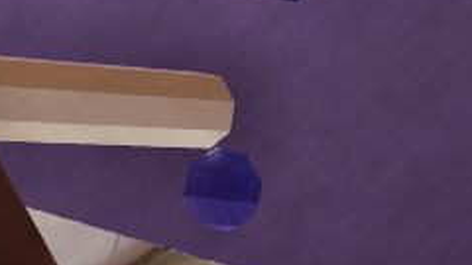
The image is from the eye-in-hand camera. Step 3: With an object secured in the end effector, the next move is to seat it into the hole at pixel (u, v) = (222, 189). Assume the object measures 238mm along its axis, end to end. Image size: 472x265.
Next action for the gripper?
Tilt the object's rear end 6° toward the top of the picture and 16° nearer to the camera, pivoting on its leading end. Move the object 7.2 mm toward the bottom of the picture and 7.7 mm further from the camera. Then slide it straight in.

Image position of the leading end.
(204, 109)

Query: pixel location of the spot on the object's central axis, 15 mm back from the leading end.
(86, 103)

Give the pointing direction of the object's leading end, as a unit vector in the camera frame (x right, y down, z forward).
[0.74, 0.09, 0.67]

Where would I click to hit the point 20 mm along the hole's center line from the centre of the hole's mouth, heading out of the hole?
(145, 179)

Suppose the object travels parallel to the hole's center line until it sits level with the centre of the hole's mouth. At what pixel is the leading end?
(302, 134)

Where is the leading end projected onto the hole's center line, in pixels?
(111, 175)
